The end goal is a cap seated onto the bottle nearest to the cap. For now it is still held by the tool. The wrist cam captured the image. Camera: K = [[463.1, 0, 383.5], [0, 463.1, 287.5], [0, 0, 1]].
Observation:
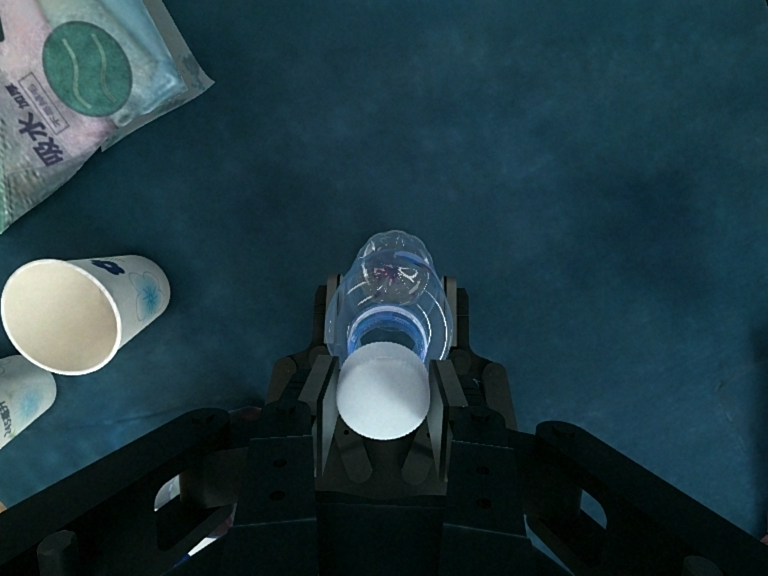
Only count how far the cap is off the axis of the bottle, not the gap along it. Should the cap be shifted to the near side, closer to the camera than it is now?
Yes
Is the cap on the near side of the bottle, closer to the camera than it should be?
No
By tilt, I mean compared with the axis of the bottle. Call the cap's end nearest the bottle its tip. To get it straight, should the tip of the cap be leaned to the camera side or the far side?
Lean it 4.9° to the far side.
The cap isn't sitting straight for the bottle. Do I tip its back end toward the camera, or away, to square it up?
Toward
